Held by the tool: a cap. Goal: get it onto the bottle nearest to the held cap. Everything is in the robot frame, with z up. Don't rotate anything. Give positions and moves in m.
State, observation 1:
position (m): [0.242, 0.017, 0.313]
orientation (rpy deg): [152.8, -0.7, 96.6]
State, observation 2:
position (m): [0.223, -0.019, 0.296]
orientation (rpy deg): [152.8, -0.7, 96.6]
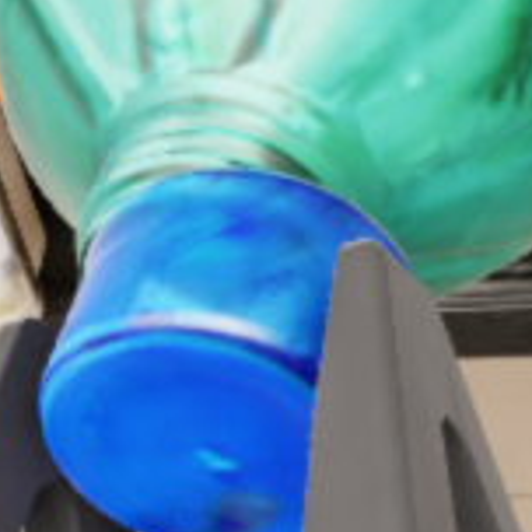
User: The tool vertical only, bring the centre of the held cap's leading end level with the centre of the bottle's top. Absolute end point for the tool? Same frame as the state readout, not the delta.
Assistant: [0.223, -0.019, 0.294]
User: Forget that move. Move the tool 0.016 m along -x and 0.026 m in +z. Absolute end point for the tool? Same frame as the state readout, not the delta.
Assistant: [0.207, -0.019, 0.322]
